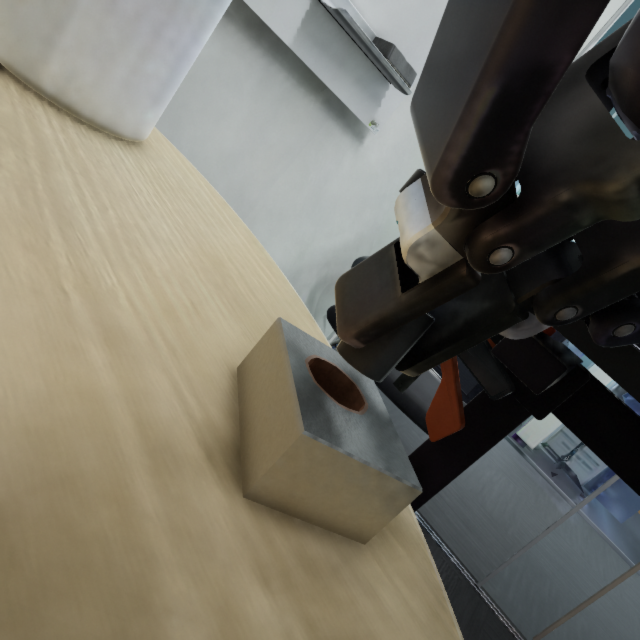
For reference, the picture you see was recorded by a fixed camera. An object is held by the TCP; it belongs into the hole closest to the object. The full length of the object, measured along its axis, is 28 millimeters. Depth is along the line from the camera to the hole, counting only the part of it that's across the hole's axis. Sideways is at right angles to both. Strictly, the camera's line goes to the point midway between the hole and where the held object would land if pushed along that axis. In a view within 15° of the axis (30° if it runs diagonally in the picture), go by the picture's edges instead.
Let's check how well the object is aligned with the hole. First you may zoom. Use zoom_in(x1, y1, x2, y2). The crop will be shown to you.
zoom_in(270, 330, 380, 440)
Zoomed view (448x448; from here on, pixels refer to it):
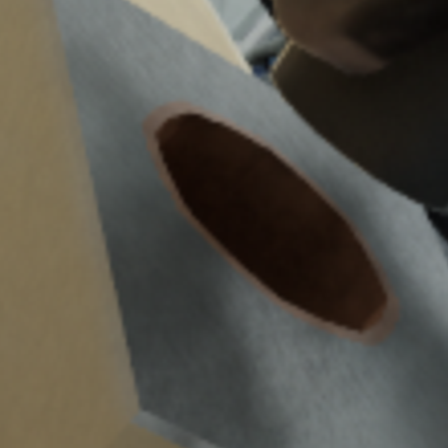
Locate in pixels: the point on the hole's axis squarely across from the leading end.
(351, 133)
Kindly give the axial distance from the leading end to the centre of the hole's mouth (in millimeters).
8
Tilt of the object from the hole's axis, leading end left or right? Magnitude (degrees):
5.2 deg right
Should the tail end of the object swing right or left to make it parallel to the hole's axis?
right
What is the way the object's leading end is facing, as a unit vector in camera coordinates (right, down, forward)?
[-0.58, 0.80, 0.17]
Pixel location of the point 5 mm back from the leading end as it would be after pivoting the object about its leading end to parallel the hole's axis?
(409, 89)
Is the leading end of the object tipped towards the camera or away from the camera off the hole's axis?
towards
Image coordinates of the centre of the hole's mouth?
(273, 218)
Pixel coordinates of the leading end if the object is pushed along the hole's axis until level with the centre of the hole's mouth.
(283, 226)
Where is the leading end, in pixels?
(361, 141)
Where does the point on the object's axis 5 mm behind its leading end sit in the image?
(405, 83)
